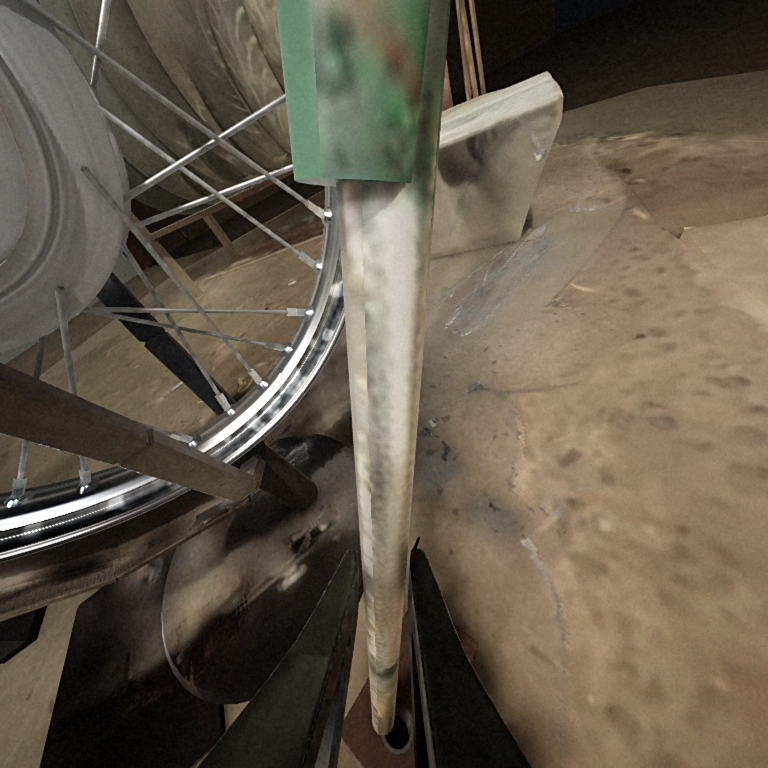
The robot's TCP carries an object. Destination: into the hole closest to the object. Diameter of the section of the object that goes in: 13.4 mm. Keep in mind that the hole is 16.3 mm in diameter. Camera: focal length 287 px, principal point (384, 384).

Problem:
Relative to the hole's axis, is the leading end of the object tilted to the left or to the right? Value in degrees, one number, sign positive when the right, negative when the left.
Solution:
0

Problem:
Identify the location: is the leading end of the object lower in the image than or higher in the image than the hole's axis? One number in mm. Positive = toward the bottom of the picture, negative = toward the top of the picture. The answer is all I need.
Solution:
-3.2

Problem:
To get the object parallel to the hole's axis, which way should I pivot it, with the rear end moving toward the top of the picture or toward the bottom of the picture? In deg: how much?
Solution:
down, 1°

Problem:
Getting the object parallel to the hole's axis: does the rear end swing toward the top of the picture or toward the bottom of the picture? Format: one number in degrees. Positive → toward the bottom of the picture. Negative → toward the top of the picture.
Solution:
1

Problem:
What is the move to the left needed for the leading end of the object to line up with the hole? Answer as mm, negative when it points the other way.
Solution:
-8.3

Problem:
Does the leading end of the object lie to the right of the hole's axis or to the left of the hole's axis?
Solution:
left

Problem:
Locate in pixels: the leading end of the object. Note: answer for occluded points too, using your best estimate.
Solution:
(383, 718)

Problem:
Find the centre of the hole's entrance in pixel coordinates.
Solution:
(397, 727)

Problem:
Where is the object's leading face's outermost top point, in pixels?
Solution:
(383, 702)

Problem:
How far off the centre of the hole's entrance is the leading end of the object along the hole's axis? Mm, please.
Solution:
Hard to tell from nearly end-on: roughly 0 to 21 mm. A side view would settle it.

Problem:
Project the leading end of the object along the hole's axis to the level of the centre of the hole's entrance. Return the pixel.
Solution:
(383, 719)
